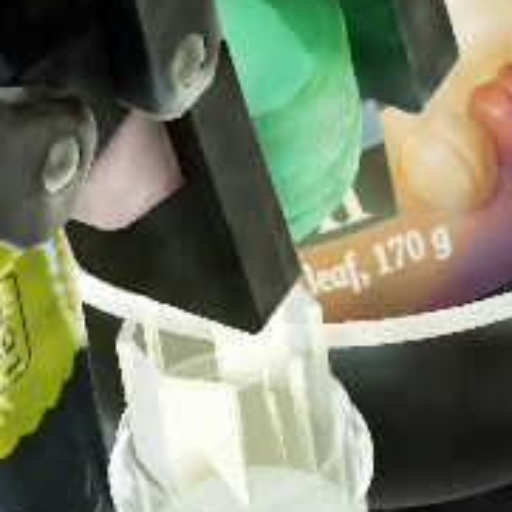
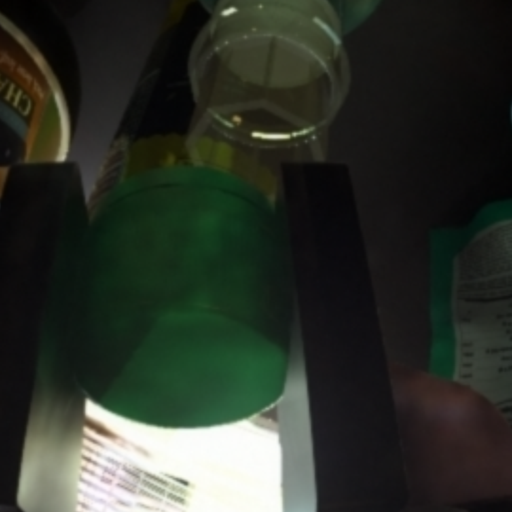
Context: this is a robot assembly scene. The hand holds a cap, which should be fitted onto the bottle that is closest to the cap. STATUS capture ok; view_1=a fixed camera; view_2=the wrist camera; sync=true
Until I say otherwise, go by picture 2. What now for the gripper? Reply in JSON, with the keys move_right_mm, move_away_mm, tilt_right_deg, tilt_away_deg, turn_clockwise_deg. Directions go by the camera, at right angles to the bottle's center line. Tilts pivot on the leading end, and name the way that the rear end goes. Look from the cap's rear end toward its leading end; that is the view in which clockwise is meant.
{"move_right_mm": 6.5, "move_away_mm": -0.8, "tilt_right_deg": -9, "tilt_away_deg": 9, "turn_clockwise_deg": 0}
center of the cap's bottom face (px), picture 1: (235, 154)
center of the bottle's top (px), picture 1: (218, 324)
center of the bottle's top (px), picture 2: (255, 155)
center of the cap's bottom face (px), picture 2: (185, 243)
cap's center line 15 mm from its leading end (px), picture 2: (182, 341)
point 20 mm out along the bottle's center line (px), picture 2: (235, 268)
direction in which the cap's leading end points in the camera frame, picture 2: [0.05, -0.68, 0.73]
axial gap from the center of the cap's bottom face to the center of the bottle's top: 17.3 mm
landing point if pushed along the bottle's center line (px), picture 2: (209, 149)
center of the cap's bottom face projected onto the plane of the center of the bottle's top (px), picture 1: (255, 283)

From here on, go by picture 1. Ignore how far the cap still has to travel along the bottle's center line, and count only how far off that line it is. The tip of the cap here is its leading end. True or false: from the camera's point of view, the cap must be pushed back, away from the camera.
False

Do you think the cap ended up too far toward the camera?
No

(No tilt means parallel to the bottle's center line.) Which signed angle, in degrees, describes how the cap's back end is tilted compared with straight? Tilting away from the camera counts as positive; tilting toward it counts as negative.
-12°

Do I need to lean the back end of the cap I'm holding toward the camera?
No.
